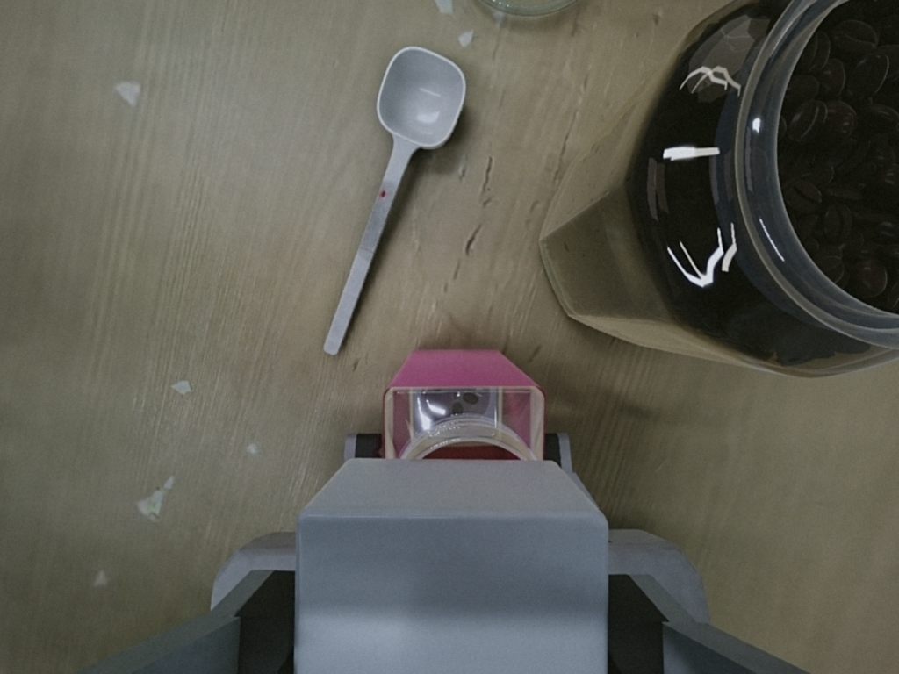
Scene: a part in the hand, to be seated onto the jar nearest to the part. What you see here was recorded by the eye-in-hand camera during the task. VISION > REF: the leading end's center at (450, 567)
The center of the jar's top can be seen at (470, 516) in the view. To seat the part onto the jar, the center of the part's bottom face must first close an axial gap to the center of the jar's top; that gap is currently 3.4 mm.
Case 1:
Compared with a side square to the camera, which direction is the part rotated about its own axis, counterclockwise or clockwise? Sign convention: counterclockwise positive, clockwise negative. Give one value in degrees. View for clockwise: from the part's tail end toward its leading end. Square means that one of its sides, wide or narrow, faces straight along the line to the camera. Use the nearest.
-1

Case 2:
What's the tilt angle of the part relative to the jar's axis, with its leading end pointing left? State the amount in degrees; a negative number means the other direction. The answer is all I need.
-1

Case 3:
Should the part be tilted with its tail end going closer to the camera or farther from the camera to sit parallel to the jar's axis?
Farther

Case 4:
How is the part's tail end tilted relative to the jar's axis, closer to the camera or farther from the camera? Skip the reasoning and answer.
Closer

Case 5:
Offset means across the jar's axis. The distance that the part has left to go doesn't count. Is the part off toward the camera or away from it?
away

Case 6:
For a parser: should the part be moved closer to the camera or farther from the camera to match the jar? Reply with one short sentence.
It should be moved closer to the camera.

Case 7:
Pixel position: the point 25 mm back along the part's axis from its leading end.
(450, 650)

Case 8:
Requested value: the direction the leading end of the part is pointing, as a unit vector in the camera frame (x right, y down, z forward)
[0.00, 0.01, 1.00]

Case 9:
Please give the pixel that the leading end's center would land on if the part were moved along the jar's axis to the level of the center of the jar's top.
(450, 557)

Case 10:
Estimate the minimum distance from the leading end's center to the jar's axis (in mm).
13 mm
